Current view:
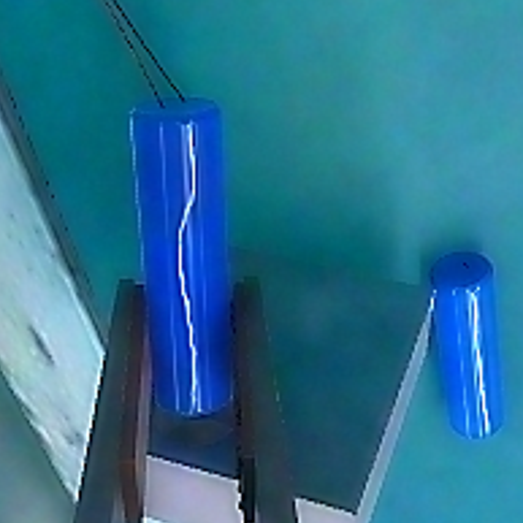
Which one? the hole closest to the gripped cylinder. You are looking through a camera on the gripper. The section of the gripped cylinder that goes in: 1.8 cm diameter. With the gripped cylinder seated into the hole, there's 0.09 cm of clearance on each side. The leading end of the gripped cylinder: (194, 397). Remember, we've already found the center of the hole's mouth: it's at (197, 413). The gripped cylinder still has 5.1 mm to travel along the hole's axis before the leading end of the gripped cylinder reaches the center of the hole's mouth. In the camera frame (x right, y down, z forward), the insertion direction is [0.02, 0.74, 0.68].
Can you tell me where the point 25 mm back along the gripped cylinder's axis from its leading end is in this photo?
(187, 299)
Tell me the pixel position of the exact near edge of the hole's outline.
(200, 446)
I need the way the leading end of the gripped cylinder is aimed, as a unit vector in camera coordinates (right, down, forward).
[0.02, 0.89, 0.45]
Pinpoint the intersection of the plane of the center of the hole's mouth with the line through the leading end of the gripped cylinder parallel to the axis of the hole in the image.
(195, 412)
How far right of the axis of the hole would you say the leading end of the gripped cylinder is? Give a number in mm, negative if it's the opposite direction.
0
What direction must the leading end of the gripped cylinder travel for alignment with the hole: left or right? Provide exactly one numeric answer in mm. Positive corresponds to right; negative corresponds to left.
0
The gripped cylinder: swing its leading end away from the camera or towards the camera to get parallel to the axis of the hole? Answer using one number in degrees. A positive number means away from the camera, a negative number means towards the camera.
16
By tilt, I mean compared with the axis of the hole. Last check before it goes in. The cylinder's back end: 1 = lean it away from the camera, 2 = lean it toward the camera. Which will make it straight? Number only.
2
